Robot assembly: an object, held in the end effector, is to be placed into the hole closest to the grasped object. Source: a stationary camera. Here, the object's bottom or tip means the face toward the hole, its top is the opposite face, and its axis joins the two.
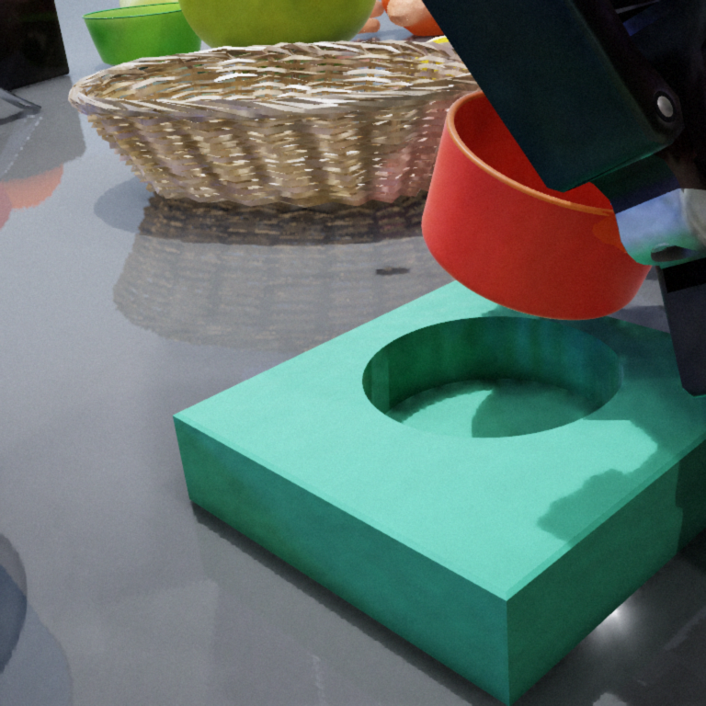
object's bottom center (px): [526, 255]
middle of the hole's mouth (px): [489, 370]
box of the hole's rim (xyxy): [362, 316, 623, 437]
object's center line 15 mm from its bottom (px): [545, 206]
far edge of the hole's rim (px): [489, 316]
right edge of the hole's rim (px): [623, 367]
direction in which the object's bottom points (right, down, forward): [-0.22, 0.76, 0.61]
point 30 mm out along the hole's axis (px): [485, 257]
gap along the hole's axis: 19.9 mm
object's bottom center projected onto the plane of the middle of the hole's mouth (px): [527, 323]
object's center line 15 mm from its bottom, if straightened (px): [525, 200]
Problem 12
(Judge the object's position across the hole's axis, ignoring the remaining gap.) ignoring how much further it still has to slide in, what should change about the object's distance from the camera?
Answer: make it closer
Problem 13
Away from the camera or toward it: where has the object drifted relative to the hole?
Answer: Away from it
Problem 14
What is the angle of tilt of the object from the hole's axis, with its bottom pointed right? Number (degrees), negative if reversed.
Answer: -19
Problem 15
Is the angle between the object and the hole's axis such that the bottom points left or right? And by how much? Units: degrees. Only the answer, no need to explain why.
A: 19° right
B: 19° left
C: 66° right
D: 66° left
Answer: B
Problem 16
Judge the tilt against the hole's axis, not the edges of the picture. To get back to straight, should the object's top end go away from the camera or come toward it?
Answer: Away
